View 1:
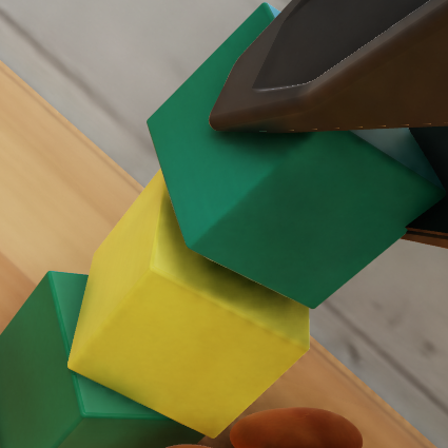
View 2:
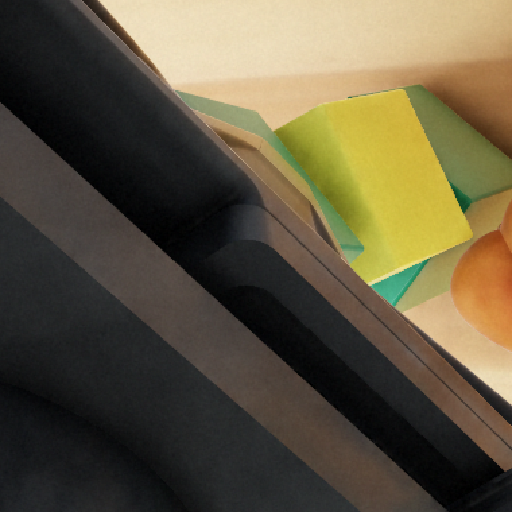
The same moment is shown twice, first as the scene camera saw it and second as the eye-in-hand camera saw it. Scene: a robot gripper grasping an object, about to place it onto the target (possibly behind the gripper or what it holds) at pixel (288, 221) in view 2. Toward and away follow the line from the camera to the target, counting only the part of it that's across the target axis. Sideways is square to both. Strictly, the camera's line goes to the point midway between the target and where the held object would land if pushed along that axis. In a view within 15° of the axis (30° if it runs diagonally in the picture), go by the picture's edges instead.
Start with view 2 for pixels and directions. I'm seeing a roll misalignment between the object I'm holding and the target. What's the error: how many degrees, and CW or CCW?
17.6° CCW
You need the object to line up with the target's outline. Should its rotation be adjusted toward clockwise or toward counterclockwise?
It should be adjusted toward clockwise.
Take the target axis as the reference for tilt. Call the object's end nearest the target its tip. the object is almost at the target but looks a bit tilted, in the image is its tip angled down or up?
its tip is angled down.
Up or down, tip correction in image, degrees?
Up 10.2°
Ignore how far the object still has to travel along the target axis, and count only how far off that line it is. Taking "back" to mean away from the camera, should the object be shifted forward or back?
forward
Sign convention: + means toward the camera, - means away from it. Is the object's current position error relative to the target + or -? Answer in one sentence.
The error is -.
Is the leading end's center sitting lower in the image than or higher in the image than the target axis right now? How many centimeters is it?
0.06 cm lower
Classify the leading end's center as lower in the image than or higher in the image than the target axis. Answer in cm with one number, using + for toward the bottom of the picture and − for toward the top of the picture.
0.06
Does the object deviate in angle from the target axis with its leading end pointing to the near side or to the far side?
Far side
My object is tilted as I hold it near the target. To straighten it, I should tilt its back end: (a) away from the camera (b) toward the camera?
a
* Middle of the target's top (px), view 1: (236, 246)
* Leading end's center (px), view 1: (226, 213)
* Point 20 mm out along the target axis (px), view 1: (306, 169)
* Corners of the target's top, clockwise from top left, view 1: (169, 153), (310, 229), (312, 350), (149, 267)
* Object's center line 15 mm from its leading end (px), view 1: (291, 154)
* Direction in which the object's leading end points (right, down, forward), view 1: [-0.64, 0.67, 0.38]
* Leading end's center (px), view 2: (248, 237)
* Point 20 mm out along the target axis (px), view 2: (220, 242)
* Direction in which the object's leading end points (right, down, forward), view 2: [0.48, 0.10, 0.87]
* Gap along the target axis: 0.49 cm
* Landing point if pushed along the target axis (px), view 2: (264, 232)
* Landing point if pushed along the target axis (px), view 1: (210, 232)
